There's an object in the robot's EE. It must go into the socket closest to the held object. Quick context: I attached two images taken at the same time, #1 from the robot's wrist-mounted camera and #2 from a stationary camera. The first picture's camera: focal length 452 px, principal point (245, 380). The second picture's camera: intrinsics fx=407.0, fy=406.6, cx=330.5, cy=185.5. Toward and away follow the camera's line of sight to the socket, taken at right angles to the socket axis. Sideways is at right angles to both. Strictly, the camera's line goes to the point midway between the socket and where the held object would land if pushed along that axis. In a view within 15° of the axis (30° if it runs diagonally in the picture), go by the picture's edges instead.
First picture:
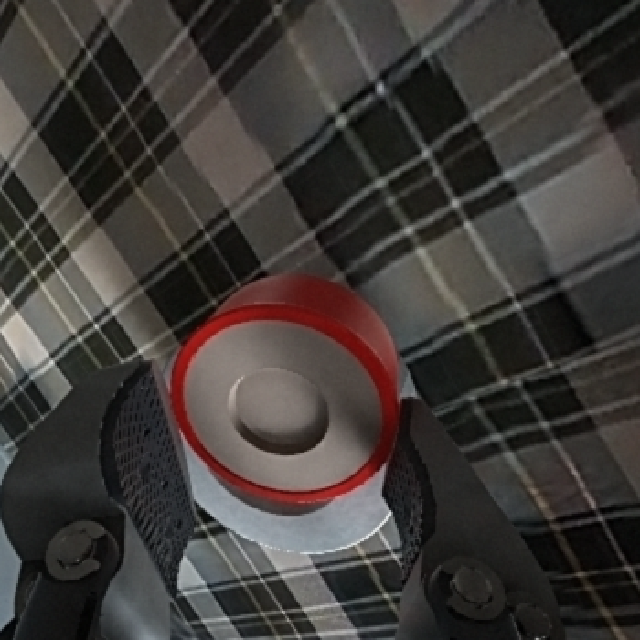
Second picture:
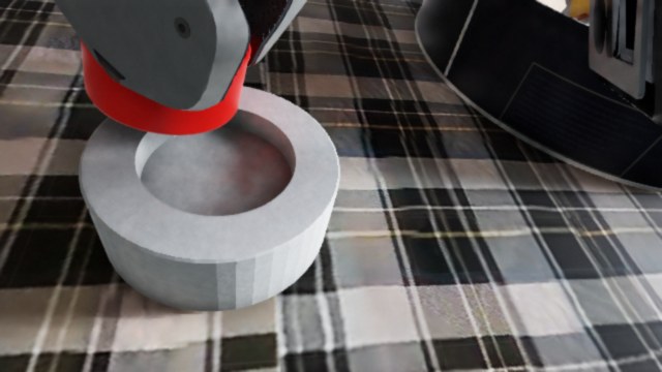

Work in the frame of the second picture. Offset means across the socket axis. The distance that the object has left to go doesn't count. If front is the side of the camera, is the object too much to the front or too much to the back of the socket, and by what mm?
Too much to the back, 29.6 mm.

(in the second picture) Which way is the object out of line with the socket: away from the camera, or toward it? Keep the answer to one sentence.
It is out of line away from the camera.

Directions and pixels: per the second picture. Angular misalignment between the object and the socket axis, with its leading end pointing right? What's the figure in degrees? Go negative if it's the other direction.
-9

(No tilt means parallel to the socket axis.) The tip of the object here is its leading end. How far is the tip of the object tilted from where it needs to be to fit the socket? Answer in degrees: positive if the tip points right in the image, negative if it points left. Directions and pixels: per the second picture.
-9°

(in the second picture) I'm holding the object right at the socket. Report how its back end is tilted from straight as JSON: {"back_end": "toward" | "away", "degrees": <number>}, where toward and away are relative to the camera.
{"back_end": "away", "degrees": 3}

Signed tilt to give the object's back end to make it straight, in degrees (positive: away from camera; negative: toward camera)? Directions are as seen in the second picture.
-3°

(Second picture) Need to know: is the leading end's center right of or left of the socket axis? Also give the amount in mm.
15.7 mm left

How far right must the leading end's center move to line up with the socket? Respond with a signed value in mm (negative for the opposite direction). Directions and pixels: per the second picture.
+15.7
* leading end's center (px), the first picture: (296, 366)
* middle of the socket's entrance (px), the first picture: (265, 447)
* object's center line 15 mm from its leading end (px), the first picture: (285, 394)
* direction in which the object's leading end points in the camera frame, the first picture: [0.28, -0.48, 0.83]
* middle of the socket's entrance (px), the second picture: (219, 154)
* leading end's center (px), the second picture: (166, 92)
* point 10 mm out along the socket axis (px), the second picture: (218, 132)
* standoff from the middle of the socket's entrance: 4.4 mm
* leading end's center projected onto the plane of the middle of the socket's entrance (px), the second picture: (168, 102)
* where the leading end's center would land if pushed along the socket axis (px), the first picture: (302, 360)
